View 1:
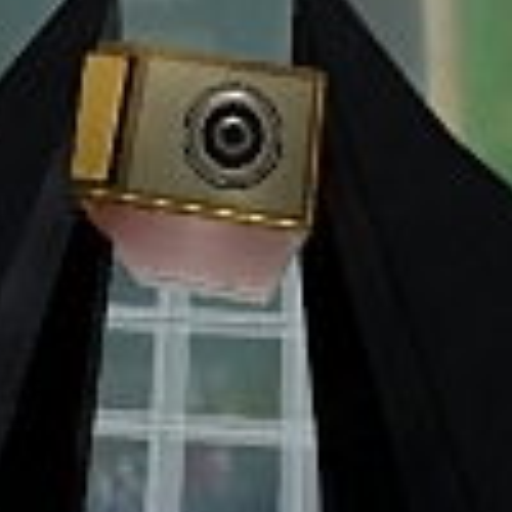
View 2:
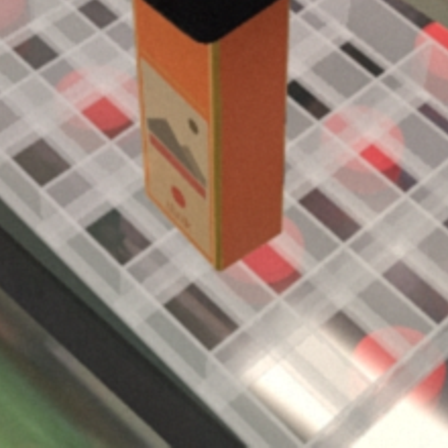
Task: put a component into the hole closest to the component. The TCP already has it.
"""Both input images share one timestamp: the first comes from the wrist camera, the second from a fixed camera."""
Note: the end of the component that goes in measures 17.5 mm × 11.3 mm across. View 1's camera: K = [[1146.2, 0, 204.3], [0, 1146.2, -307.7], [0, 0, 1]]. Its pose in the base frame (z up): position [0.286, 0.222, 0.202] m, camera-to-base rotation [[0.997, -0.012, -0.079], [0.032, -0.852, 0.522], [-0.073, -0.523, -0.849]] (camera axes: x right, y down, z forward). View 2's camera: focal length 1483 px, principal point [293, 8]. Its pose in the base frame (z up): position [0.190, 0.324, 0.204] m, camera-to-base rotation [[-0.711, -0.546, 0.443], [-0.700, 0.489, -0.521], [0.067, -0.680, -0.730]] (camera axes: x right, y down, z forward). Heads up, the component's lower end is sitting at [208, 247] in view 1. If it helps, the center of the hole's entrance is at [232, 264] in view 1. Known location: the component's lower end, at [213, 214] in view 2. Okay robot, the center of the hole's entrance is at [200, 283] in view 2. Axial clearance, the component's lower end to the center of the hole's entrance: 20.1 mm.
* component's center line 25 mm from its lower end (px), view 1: [206, 224]
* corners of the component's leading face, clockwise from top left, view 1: [150, 192], [278, 212], [269, 306], [136, 284]
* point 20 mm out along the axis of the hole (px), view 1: [224, 249]
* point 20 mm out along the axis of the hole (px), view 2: [203, 204]
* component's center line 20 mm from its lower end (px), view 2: [211, 117]
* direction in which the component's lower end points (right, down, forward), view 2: [-0.03, 0.72, 0.70]
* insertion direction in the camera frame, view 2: [-0.07, 0.68, 0.73]
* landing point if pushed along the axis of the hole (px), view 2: [209, 292]
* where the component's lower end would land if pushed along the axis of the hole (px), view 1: [218, 263]
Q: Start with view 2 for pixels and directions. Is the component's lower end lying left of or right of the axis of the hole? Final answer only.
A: right
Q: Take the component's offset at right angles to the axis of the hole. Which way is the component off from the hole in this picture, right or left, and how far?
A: Right, 1.4 mm
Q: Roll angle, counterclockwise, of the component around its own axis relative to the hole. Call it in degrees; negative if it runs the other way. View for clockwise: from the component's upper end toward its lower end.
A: -6
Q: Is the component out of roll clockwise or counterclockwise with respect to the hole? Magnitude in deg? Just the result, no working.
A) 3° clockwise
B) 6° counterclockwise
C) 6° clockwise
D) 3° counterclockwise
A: C
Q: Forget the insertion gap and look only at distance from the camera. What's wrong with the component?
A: Too close to the camera.
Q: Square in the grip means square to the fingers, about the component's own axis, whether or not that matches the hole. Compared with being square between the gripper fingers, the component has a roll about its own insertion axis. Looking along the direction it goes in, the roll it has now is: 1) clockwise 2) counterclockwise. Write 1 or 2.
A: 1
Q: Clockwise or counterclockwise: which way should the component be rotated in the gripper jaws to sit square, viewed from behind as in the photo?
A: Counterclockwise
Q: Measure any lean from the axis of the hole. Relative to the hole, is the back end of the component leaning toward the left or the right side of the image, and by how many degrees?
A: Toward the left side, 2 degrees
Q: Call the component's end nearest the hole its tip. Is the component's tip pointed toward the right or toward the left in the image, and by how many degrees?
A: Toward the right, 2°
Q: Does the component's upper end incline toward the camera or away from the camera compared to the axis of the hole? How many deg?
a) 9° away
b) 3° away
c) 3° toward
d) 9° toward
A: b
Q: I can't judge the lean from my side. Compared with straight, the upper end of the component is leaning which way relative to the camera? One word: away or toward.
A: away
